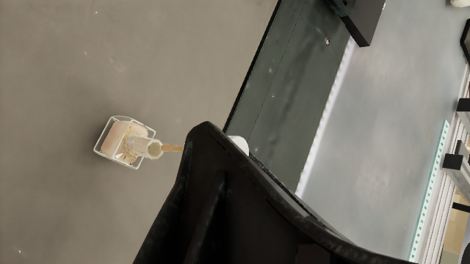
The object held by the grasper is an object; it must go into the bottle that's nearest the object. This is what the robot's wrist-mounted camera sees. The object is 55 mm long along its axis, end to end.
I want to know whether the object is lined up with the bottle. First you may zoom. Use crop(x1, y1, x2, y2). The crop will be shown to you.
crop(110, 110, 210, 210)
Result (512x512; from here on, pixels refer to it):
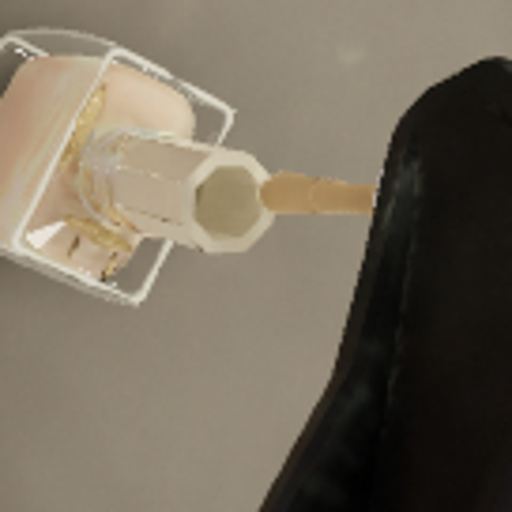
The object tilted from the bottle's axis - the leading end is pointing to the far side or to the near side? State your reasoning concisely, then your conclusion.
If it were straight, the object would be seen about 28° from end-on
It's seen about 36° from end-on
Its rear end leans 36 - 28 = 8° to the far side, so its leading end points to the near side
Final answer: near side
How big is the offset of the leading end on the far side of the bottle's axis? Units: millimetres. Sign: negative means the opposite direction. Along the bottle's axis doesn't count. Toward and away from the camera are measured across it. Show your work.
Leading end at (263, 191), bottle at (228, 202)
Gap along the axis ≈ 2.1 mm
Pushed straight in, it lands at (254, 188)
Its miss has a component of 21.3 px to the far side
Scale that way ≈ 8.61 px/mm
Offset = 21.3 / 8.61 = 2.5 mm
Final answer: 2.5
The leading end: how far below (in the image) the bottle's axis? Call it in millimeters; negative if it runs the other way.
-2.1
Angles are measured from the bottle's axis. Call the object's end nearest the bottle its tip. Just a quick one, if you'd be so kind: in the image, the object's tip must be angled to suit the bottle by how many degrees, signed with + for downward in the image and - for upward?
-6°
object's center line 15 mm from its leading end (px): (353, 198)
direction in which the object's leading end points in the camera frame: [-0.75, -0.02, 0.66]
